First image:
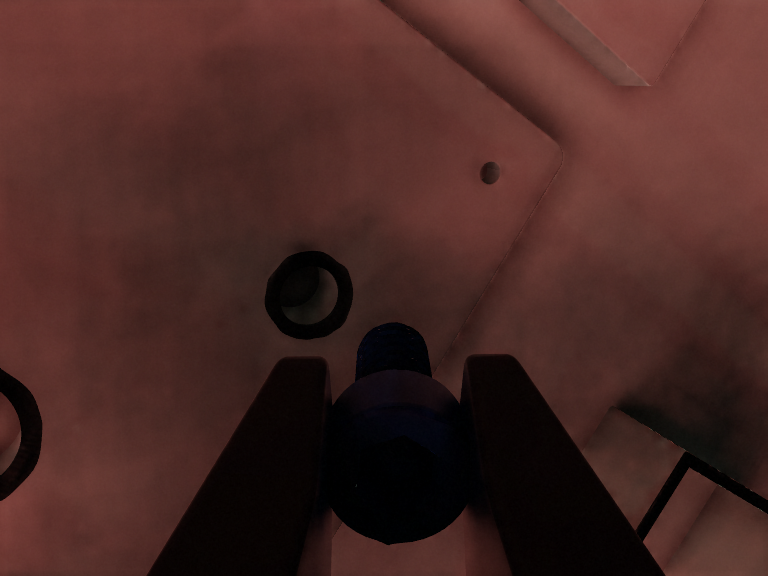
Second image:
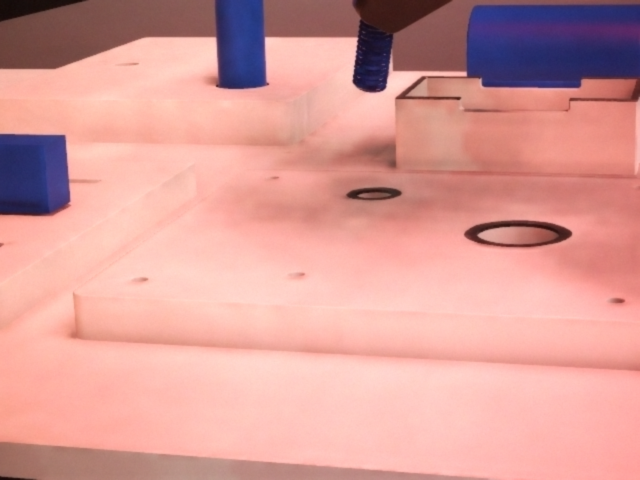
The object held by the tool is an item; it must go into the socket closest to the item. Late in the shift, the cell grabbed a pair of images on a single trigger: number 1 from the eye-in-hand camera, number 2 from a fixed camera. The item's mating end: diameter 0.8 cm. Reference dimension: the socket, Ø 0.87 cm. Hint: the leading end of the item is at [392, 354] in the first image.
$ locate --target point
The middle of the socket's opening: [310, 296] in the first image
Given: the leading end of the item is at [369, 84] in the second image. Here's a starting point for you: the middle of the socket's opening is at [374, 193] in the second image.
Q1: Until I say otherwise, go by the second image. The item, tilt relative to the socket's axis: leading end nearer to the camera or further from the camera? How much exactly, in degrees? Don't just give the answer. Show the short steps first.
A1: If it were straight, the item would be seen about 81° from end-on
It's seen about 62° from end-on
Its rear end leans 81 - 62 = 19° nearer to the camera, so its leading end points further from the camera
Final answer: Further, 19°

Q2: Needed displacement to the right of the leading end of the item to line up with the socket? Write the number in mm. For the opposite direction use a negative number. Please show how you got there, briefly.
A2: Leading end at [369, 84], socket at [374, 193]
Gap along the axis ≈ 25.4 mm
Pushed straight in, it lands at [371, 191]
Its miss has a component of 2.3 px to the left
Scale that way ≈ 4.25 px/mm
Offset = 2.3 / 4.25 = 0.5 mm
Final answer: 0.5

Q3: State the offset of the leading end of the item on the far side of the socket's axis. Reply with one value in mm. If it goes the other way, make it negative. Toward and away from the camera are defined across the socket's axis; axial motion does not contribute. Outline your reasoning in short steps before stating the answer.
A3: The second image: leading end at [369, 84], socket at [374, 193]
The first image: leading end at [392, 354], socket at [310, 296]
Let g be the gap along the axis, d the offset away from the second image's camera, and s the offset to the right in the second image
s ≈ -0.5 mm
In the second image it looks 25.3 mm out along the axis: 0.97 g + 0.23 d = 25.3
In the first image it looks 11.4 mm out along the axis: 0.38 g + 0.84 d + 0.4 s = 11.4
Solving: g = 25.5 mm, d = 2.3 mm
Final answer: 2.3

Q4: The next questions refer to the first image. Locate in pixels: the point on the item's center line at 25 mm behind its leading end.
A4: [397, 460]

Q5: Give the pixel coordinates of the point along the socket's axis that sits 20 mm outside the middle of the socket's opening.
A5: [356, 339]

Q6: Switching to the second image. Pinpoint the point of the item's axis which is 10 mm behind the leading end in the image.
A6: [374, 46]

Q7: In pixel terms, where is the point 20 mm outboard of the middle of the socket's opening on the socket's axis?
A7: [372, 109]

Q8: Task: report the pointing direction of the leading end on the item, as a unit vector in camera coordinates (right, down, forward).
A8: [-0.09, 0.82, 0.56]

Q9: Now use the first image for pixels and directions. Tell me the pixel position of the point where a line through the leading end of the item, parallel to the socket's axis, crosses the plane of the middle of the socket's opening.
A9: [326, 297]
